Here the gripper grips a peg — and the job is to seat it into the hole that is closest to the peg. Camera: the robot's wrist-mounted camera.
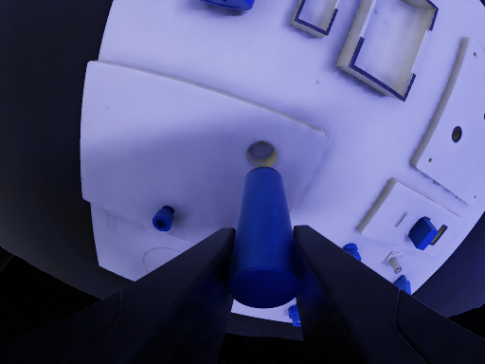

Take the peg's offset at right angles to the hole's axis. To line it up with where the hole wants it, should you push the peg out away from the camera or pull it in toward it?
Push out
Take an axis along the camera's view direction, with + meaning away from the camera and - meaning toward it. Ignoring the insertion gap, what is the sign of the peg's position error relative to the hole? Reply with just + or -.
-
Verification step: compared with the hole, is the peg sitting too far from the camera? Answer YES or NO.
NO
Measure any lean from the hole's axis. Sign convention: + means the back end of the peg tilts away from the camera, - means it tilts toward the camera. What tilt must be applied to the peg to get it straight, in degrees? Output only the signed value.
+2
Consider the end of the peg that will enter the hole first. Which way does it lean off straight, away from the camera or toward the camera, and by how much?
Away from the camera, 2°
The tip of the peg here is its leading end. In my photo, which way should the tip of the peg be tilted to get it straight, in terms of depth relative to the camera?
Toward the camera
